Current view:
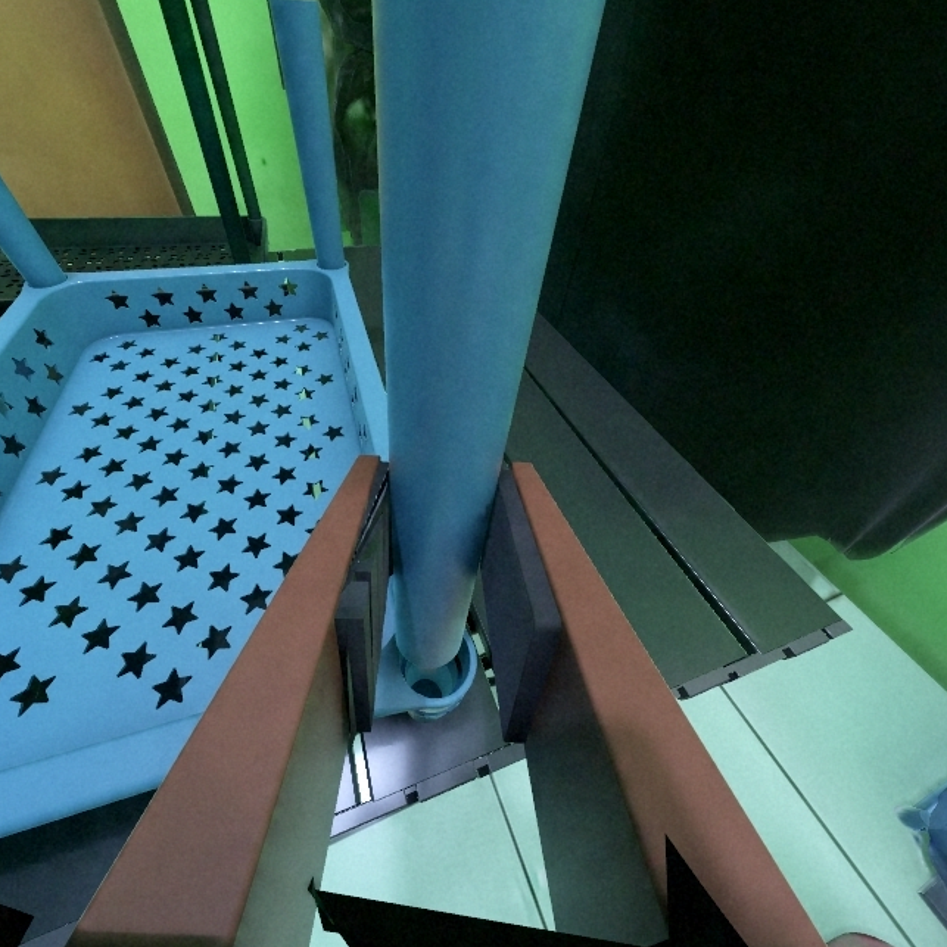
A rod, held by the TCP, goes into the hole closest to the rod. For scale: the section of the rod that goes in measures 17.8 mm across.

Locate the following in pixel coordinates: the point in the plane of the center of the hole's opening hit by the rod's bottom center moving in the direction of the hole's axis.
[427, 643]
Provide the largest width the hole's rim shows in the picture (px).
78
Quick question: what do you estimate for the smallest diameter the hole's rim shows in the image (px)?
70
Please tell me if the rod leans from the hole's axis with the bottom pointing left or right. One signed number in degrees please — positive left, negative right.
0.1
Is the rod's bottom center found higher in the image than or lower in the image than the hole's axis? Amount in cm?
0.35 cm higher
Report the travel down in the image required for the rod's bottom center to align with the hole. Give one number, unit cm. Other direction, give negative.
0.35
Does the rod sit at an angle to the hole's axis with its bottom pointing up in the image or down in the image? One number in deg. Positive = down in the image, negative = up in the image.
13.7
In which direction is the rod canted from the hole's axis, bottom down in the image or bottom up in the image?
down
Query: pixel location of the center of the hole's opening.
[434, 657]
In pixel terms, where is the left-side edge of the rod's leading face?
[395, 636]
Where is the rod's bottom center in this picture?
[428, 636]
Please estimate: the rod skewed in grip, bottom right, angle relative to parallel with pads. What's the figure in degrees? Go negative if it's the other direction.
-0.7
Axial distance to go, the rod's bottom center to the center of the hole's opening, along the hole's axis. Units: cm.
Can't tell exactly when looking along the axis: probably 0.00 to 0.80 cm. A side view would settle it.
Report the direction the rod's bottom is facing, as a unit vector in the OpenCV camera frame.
[-0.05, 0.80, 0.60]
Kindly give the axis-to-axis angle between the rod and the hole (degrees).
13.7
